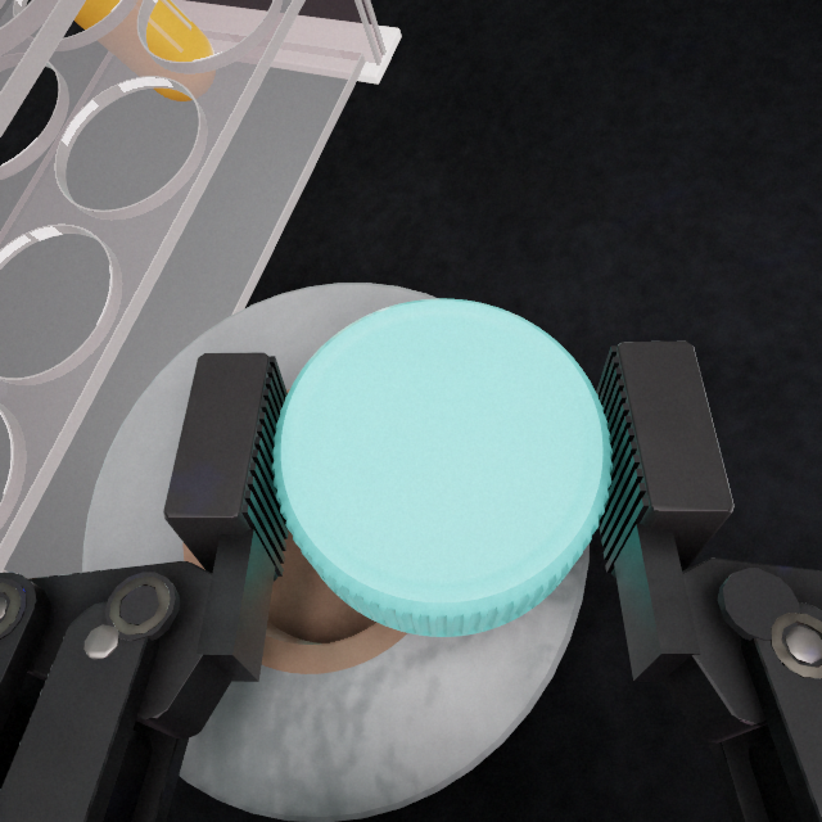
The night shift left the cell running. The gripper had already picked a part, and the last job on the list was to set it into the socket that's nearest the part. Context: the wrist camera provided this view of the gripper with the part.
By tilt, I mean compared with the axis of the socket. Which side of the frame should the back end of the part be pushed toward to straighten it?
Left
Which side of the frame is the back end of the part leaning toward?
Right
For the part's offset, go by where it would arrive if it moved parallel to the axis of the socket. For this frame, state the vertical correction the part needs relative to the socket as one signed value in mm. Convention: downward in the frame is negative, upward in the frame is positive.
-0.8 mm
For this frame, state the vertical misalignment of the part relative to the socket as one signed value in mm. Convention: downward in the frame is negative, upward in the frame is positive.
+0.8 mm
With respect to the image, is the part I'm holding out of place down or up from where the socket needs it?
up
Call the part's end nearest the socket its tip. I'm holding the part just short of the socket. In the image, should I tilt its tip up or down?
Up
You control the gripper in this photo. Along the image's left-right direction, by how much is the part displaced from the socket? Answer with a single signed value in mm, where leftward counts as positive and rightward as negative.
-21.8 mm
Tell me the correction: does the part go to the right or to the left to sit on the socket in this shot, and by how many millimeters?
To the left, 21.8 millimeters
